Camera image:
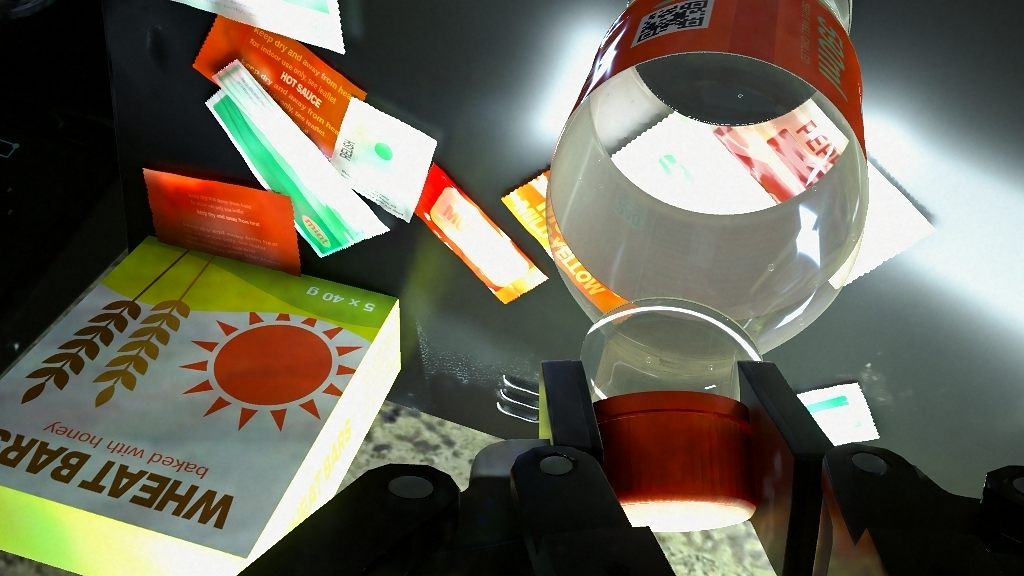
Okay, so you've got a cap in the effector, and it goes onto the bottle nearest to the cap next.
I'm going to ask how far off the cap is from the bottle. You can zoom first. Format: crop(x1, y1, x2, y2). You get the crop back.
crop(470, 210, 820, 560)
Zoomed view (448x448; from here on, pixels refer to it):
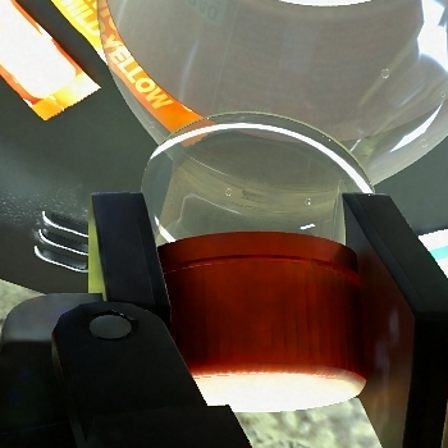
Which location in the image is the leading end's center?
(245, 266)
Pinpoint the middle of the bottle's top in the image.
(255, 211)
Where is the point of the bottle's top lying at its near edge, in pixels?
(271, 120)
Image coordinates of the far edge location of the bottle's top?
(241, 292)
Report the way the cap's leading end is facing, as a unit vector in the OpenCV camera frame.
[0.02, -0.91, 0.42]
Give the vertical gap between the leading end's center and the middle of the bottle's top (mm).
10.4
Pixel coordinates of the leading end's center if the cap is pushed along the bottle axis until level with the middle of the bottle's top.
(254, 213)
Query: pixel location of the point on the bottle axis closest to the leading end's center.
(246, 264)
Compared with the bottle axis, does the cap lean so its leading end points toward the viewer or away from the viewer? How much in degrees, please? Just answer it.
28 degrees toward
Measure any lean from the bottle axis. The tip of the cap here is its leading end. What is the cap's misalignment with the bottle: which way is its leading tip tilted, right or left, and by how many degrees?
Left, 12 degrees
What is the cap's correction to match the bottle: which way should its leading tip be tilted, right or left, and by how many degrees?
Right, 12 degrees
